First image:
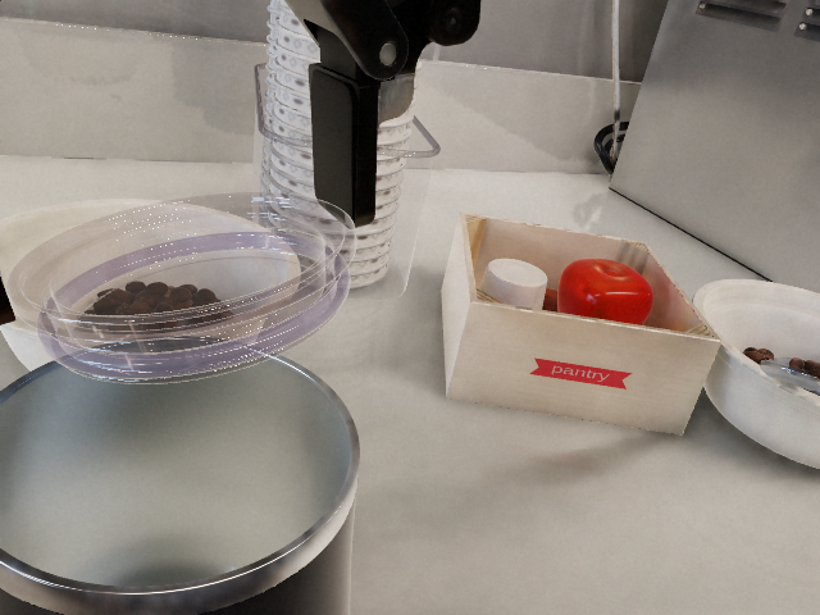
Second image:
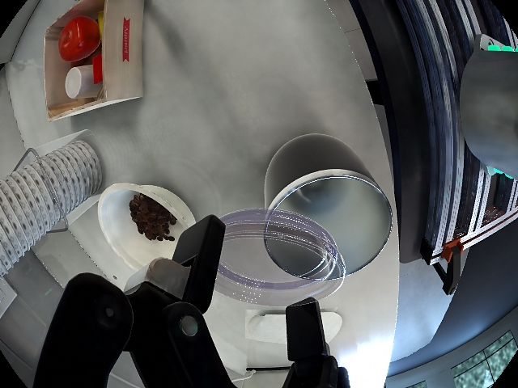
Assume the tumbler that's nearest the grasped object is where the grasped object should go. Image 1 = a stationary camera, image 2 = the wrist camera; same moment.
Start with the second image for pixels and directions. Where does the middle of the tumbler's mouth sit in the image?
[331, 237]

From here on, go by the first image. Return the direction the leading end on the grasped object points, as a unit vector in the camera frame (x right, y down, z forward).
[0.06, 0.89, 0.45]

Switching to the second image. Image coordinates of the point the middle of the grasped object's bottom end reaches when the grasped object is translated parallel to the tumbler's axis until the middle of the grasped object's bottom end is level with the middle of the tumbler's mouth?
[270, 240]

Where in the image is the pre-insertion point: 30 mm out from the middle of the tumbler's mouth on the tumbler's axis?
[340, 277]

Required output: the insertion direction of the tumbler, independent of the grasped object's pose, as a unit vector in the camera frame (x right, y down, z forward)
[0.12, -0.46, 0.88]

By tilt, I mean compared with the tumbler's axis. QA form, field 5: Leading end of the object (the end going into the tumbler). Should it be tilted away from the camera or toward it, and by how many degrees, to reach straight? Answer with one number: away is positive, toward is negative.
13°

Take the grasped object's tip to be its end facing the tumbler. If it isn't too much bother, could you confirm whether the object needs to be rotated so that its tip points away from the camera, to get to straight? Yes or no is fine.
Yes

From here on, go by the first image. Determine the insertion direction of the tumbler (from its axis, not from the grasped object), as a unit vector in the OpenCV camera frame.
[-0.17, 0.87, 0.47]

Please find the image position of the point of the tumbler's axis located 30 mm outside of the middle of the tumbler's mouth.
[173, 310]

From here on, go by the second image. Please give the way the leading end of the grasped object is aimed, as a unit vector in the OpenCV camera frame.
[0.13, -0.65, 0.75]

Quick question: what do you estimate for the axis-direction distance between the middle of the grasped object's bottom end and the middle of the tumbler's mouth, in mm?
10.8 mm

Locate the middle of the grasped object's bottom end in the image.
[269, 252]

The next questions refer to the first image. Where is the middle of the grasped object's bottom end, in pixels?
[204, 307]

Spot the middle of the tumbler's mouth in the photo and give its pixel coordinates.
[173, 434]

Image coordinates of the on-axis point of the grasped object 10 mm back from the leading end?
[196, 270]

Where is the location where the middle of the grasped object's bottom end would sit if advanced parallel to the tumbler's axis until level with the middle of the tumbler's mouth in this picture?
[203, 344]

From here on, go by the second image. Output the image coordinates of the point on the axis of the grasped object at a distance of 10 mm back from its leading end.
[267, 268]
